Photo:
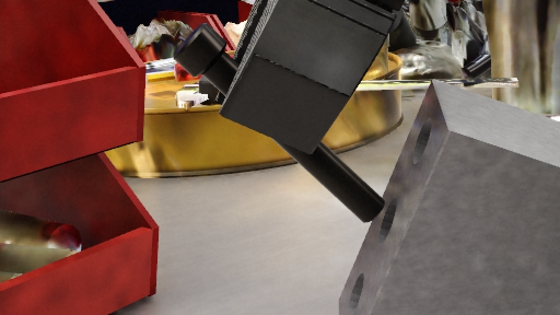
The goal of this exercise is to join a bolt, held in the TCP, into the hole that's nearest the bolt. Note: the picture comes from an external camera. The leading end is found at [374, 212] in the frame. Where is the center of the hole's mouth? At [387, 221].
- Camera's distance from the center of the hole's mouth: 25.5 cm
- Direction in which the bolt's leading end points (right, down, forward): [0.72, 0.66, 0.23]
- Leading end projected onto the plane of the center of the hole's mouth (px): [386, 216]
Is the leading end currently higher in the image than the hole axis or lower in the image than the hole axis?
Higher
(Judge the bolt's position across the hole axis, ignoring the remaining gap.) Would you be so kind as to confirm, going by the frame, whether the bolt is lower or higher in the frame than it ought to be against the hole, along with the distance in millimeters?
Higher, 1.2 mm
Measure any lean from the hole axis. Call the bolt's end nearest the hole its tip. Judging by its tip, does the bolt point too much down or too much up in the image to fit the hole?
down
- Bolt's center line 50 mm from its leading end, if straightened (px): [200, 155]
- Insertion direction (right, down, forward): [0.95, 0.31, 0.08]
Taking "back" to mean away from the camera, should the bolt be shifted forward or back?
forward
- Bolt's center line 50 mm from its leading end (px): [241, 89]
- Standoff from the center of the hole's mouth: 3.5 mm
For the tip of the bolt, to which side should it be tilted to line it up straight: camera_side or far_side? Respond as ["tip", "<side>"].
["tip", "camera_side"]
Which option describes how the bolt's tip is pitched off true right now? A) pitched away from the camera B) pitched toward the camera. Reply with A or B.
A
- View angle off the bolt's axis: 70°
